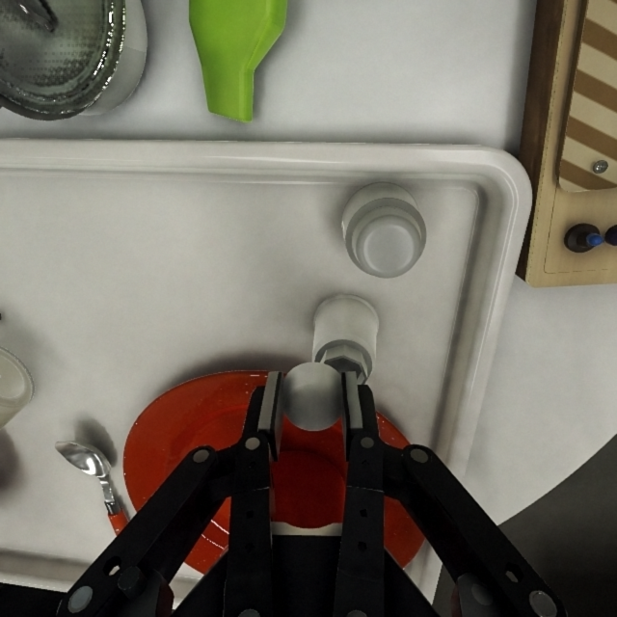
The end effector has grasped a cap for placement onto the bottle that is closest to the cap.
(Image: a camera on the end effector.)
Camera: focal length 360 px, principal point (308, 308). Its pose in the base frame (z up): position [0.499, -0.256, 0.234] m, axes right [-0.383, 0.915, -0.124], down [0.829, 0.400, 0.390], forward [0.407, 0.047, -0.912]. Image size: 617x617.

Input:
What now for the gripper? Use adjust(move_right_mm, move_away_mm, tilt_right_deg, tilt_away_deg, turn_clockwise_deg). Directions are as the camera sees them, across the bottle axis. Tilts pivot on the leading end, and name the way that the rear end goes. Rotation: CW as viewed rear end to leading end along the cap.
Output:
adjust(13.8, -2.9, -5, 3, 0)

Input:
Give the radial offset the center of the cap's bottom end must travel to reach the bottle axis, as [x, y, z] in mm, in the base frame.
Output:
[-7.0, 12.2, 0.0]

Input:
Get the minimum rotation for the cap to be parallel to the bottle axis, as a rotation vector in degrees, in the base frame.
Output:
[4, 4, 0]

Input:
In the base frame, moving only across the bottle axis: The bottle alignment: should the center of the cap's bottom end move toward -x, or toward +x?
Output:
-x

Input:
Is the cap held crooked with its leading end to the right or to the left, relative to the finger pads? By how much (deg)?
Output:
0°

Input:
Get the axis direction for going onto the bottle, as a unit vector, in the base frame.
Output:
[0.00, 0.00, -1.00]

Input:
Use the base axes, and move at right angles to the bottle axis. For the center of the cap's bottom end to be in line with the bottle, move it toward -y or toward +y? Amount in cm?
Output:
+y, 1.22 cm
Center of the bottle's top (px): (342, 376)
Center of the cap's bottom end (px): (313, 390)
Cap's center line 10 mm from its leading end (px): (313, 401)
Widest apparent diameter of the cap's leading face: 64 px
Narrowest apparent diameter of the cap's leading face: 54 px
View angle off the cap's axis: 34°
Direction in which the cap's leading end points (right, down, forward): [0.04, -0.35, 0.93]
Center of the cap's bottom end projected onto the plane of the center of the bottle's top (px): (316, 377)
